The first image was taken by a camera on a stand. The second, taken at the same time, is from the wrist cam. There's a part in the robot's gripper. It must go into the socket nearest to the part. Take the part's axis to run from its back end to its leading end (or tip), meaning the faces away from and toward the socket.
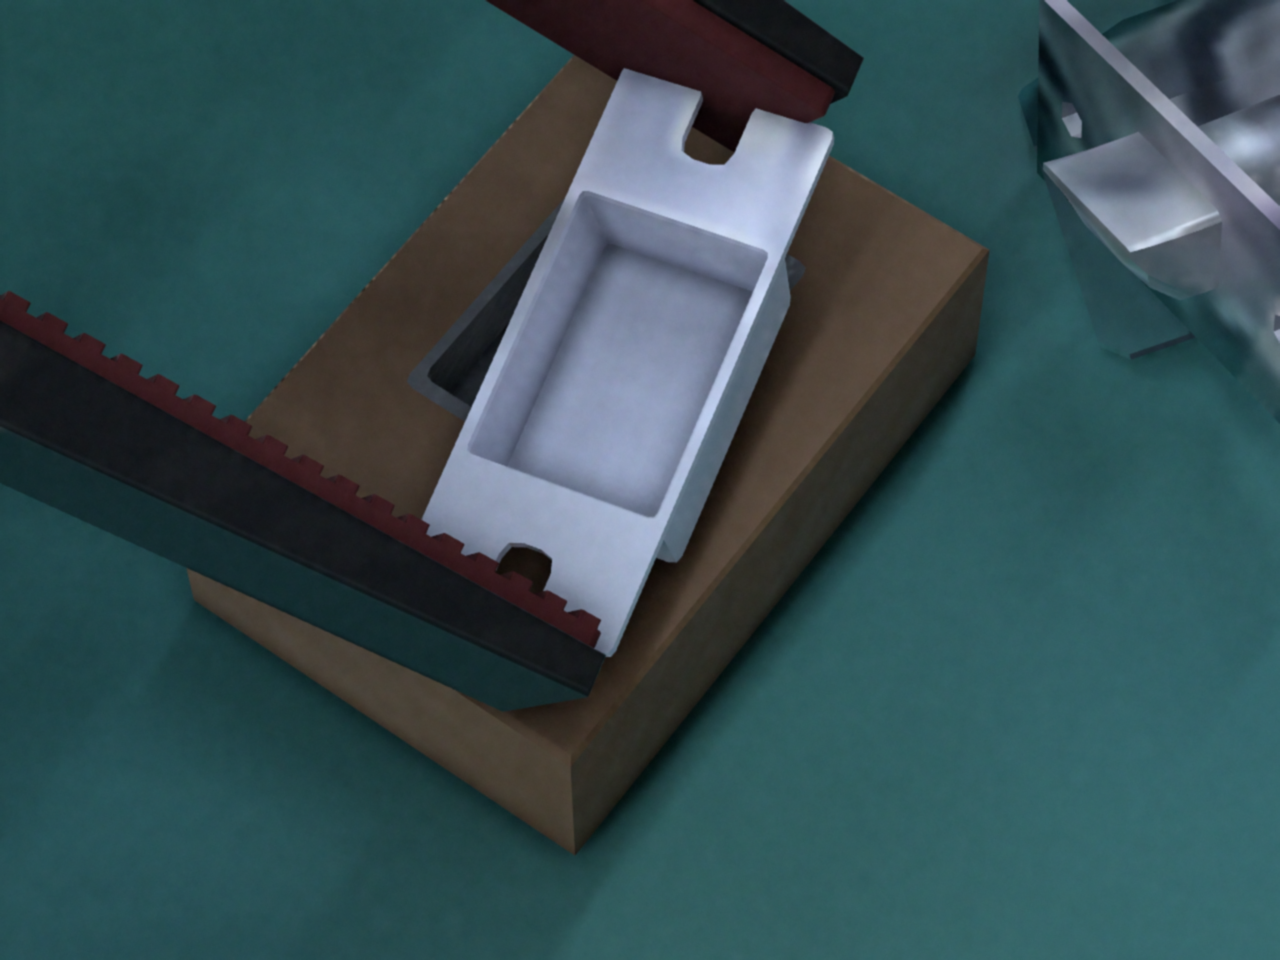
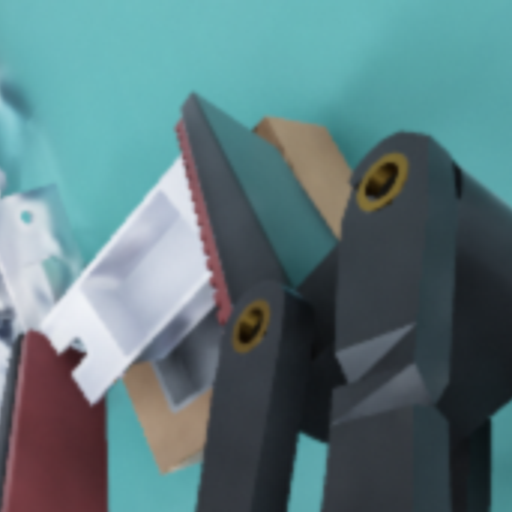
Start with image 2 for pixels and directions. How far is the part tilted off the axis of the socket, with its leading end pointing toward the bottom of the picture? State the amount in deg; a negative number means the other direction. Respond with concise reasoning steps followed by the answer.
Leading end at [180, 278]
10 mm back along its center line: [155, 275]
If it were straight, that would be at [148, 280]
The difference has a component of 3.9 px toward the top of the picture
At about 4.44 px/mm, that's 3.9 / 4.44 = 0.9 mm
Its back end leans asin(0.9 / 10) = 5° that way, so its leading end points toward the bottom of the picture
So: 5
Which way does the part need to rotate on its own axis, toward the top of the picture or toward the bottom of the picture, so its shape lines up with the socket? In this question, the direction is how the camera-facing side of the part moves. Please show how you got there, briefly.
Across its leading end, its midline runs from [138, 324] to [224, 229]
Matched to the socket, that would run from [132, 313] to [232, 240]
So it's rolled about 12° toward the top of the picture
So: Down
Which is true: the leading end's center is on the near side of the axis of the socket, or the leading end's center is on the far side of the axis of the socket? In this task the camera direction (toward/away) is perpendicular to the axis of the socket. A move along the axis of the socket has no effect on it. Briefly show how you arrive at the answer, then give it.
Image 2: leading end at [180, 278], socket at [194, 331]
Image 1: leading end at [640, 397], socket at [607, 324]
Let g be the gap along the axis, d the offset away from image 2's camera, and s the offset downward in image 2
s ≈ -13.1 mm
In image 2 it looks 1.7 mm out along the axis: 0.72 g + 0.69 d + 0.04 s = 1.7
In image 1 it looks 3.4 mm across the axis (right is positive): 0.89 d - 0.45 s = 3.4
Solving: g = 5.8 mm, d = -2.8 mm
So: Near side
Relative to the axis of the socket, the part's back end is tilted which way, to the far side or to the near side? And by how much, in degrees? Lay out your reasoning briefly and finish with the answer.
Leading end at [180, 278]
10 mm back along its center line: [155, 275]
If it were straight, that would be at [148, 280]
The difference has a component of 6.7 px to the near side
At about 2.92 px/mm, that's 6.7 / 2.92 = 2.3 mm
Its back end leans asin(2.3 / 10) = 13° that way, so its leading end points to the far side
So: Near side, 13°
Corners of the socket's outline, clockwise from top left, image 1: [609, 164], [790, 272], [606, 492], [423, 376]
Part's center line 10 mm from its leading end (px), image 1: [625, 366]
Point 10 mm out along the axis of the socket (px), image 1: [606, 275]
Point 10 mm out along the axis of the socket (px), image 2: [164, 336]
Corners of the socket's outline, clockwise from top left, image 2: [138, 321], [216, 249], [261, 343], [175, 407]
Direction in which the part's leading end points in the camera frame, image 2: [0.51, 0.04, 0.86]
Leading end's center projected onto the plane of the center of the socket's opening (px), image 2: [197, 277]
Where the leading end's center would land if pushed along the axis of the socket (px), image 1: [641, 424]
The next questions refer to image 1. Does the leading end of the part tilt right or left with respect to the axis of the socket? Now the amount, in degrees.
Right, 10°
